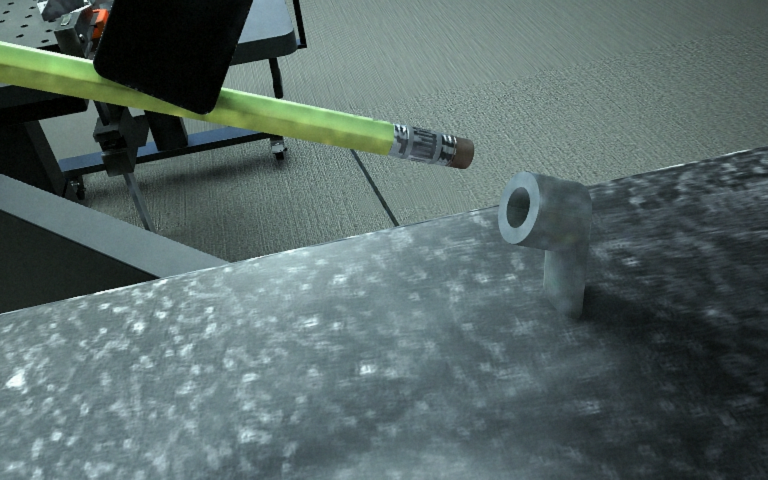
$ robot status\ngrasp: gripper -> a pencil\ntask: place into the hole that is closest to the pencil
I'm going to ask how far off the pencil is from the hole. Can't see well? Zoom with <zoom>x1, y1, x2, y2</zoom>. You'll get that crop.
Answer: <zoom>260, 0, 570, 310</zoom>
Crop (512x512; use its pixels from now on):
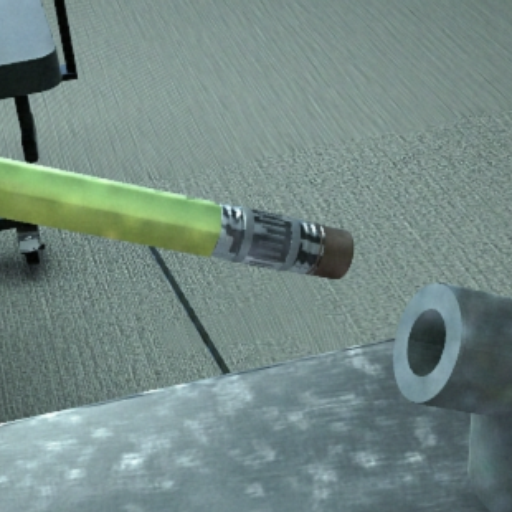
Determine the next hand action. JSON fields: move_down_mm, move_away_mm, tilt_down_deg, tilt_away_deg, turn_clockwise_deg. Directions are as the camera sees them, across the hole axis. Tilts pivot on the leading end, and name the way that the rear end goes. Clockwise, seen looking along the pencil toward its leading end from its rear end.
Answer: {"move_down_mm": 9.5, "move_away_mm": -0.2, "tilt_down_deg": -1, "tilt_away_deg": -1, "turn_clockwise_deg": 0}
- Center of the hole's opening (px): (425, 342)
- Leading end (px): (343, 255)
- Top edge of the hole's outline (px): (433, 308)
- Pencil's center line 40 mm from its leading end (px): (57, 198)
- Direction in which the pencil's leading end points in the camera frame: [0.93, 0.13, 0.35]
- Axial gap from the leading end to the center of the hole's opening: 1.55 cm
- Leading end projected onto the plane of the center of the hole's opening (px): (440, 276)
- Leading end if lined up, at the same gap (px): (329, 324)
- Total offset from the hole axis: 0.95 cm
